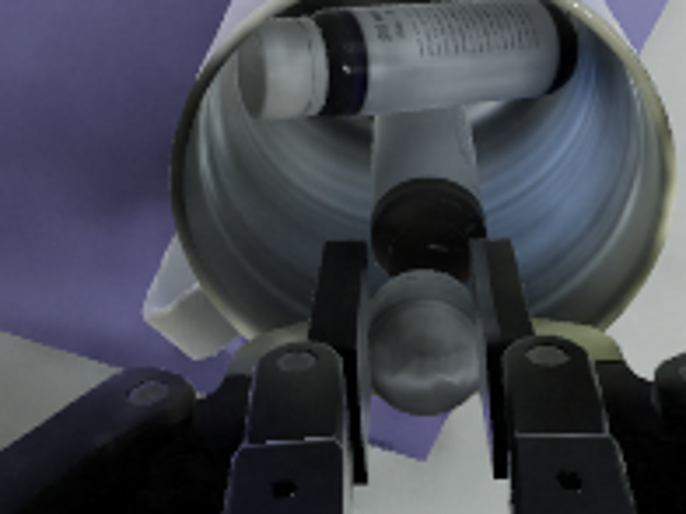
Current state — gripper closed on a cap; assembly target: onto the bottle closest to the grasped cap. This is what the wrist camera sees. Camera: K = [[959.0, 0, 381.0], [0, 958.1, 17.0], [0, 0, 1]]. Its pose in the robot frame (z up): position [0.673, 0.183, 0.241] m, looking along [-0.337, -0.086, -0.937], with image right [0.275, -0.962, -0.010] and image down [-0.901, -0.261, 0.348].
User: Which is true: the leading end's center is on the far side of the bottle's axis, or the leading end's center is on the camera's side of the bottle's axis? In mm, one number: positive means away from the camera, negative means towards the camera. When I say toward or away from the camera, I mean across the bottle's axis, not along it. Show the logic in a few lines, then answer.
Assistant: Leading end at x=423, y=326, bottle at x=430, y=268
Gap along the axis ≈ 13.7 mm
Pushed straight on, it lands at x=421, y=280
Its miss has a component of 12.2 px away from the camera
Scale that way ≈ 4.33 px/mm
Offset = 12.2 / 4.33 = 2.8 mm
Answer: 2.8
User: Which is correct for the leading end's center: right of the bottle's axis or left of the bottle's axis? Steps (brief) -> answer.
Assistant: Leading end at x=423, y=326, bottle at x=430, y=268
Gap along the axis ≈ 13.7 mm
Pushed straight on, it lands at x=421, y=280
Its miss has a component of 9.5 px left
Scale that way ≈ 5.13 px/mm
Offset = 9.5 / 5.13 = 1.9 mm
Answer: Left
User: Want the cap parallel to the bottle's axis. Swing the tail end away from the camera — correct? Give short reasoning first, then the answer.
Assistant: Leading end at x=423, y=326
10 mm back along its center line: x=424, y=350
If it were straight, that would be at x=425, y=363
The difference has a component of 12.4 px towards the camera
At about 4.73 px/mm, that's 12.4 / 4.73 = 2.6 mm
Its tail end leans asin(2.6 / 10) = 15° that way, so its leading end points away from the camera
Answer: Yes
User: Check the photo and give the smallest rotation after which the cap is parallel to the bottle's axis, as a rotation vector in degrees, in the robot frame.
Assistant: [5, -14, 0]
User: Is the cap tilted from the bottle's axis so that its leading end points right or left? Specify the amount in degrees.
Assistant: 0°
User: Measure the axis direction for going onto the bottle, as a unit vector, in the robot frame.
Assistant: [0.00, 0.00, -1.00]
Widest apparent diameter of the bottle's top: 83 px
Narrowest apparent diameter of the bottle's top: 70 px
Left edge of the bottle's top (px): x=389, y=270
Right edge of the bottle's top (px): x=472, y=266
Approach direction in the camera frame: [0.01, -0.35, 0.94]
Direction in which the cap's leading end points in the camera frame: [0.03, -0.09, 1.00]
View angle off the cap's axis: 23°
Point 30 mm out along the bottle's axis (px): x=437, y=375
